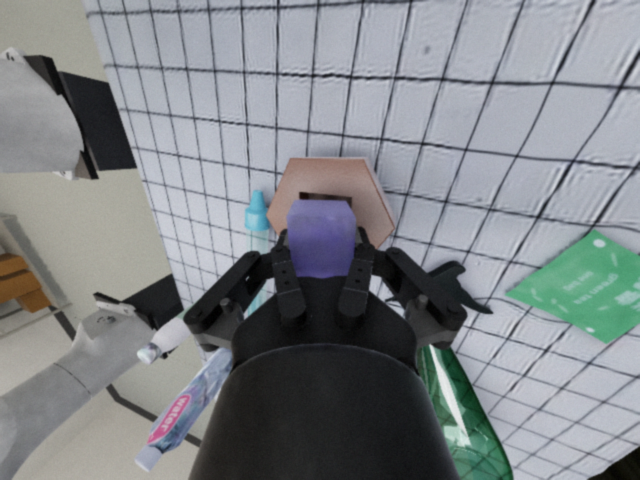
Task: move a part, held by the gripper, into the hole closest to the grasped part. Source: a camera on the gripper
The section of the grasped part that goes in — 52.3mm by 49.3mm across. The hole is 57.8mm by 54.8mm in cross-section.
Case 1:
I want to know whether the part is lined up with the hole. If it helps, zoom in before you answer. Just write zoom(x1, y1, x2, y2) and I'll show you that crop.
zoom(250, 150, 360, 260)
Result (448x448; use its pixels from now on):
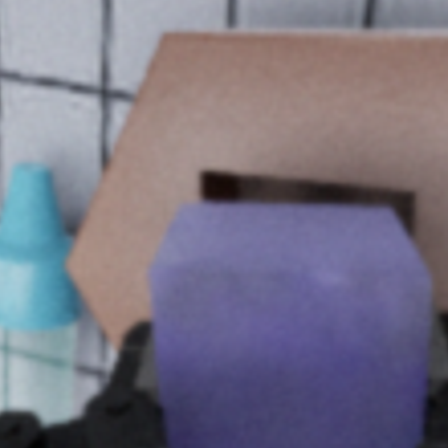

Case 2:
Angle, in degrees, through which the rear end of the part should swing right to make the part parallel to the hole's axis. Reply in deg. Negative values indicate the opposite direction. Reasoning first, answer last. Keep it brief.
Leading end at x=287, y=307
50 mm back along its center line: x=283, y=399
If it were straight, that would be at x=206, y=394
The difference has a component of 74.2 px right
At about 5.11 px/mm, that's 74.2 / 5.11 = 14.5 mm
Its rear end leans asin(14.5 / 50) = 17° that way, so its leading end points left
So: -17
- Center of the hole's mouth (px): x=302, y=291
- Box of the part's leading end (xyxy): [179, 200, 394, 402]
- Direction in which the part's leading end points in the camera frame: [0.02, -0.41, 0.91]
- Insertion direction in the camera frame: [0.31, -0.39, 0.87]
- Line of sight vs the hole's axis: 25°
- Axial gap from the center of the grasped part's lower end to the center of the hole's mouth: 12.7 mm
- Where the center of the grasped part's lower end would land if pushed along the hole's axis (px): x=303, y=291
